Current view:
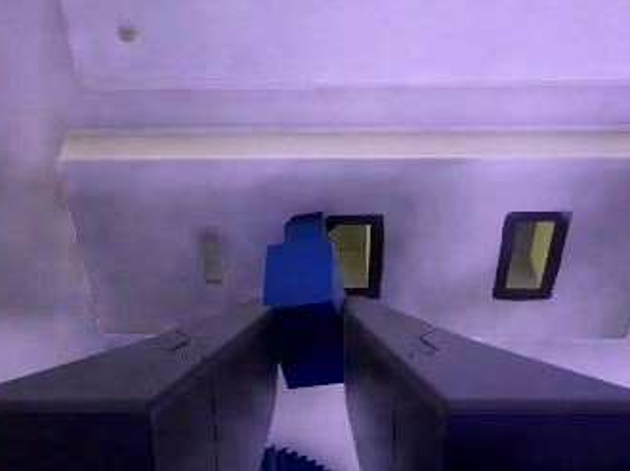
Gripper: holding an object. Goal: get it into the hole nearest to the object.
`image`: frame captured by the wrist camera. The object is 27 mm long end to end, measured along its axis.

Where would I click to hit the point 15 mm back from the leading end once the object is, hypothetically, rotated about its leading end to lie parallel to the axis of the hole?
[308, 300]

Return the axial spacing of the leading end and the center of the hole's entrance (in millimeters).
1.0

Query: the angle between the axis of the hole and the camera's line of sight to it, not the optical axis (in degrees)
43.7

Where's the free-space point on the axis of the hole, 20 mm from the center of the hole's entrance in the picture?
[346, 334]

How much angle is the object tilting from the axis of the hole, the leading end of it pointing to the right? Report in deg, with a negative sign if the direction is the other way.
-0.8

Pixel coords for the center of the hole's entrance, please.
[344, 258]

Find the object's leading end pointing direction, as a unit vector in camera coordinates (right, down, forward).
[0.03, -0.59, 0.80]

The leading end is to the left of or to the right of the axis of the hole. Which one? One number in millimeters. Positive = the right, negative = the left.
-6.9

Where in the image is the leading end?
[310, 245]

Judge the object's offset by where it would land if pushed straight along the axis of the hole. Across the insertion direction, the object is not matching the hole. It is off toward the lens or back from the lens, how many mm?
Toward the lens, 4.5 mm.

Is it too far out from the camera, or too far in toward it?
Too far in toward the camera, 4.5 mm.
